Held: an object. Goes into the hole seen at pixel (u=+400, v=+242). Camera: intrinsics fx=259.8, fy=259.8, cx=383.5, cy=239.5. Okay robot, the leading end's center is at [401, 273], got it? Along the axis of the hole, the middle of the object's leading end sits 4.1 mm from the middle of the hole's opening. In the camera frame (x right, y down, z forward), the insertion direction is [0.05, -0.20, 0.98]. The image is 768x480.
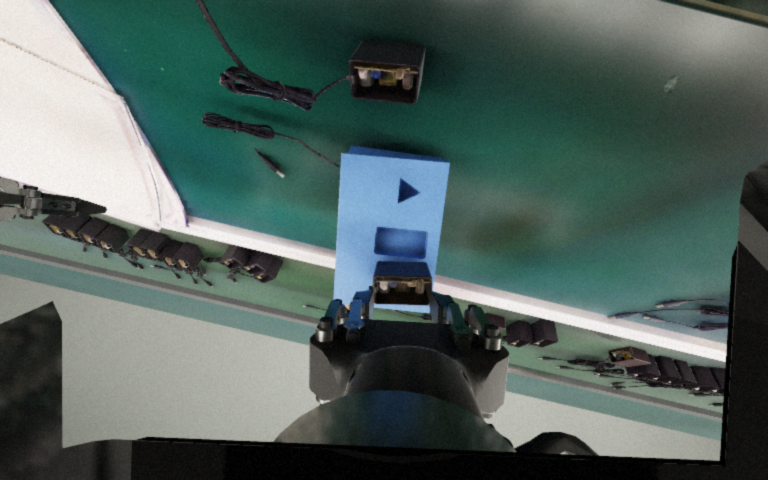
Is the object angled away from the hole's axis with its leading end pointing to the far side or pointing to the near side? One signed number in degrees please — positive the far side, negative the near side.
-2
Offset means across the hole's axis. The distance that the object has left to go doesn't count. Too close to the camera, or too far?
Too far.
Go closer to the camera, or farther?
Closer.
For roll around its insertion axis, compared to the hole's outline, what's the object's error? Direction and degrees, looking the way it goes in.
Counterclockwise 5°
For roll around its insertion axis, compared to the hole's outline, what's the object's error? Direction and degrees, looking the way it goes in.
Counterclockwise 5°
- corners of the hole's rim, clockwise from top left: [376, 226], [428, 231], [425, 259], [373, 254]
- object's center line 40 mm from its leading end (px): [402, 290]
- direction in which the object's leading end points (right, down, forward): [0.05, -0.23, 0.97]
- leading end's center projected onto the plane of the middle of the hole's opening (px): [401, 272]
